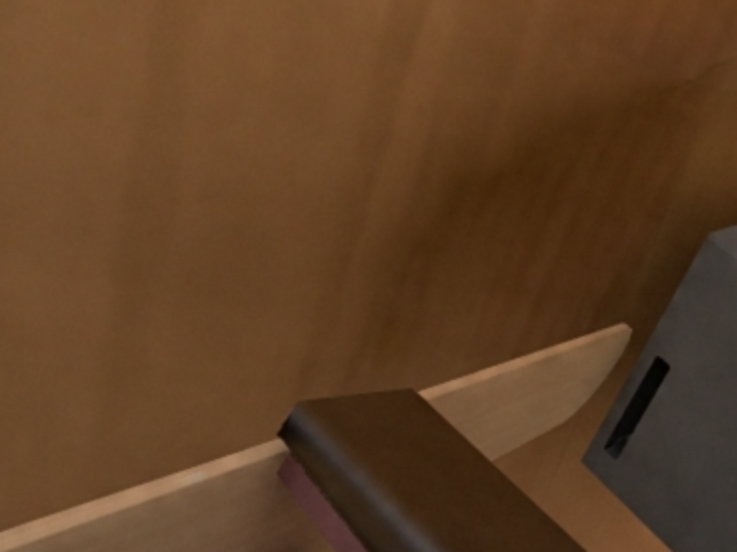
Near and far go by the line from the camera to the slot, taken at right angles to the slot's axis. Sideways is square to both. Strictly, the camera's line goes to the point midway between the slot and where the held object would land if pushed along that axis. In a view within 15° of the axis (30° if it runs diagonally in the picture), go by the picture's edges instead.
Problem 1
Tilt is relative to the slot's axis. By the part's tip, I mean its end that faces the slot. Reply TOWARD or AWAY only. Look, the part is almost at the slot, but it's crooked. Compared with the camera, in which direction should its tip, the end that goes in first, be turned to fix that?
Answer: TOWARD
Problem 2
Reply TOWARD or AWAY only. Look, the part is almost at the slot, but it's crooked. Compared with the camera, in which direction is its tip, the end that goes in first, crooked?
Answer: AWAY
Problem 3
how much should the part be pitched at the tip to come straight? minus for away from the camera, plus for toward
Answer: +17°
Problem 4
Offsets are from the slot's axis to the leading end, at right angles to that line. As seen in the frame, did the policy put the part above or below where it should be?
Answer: Above
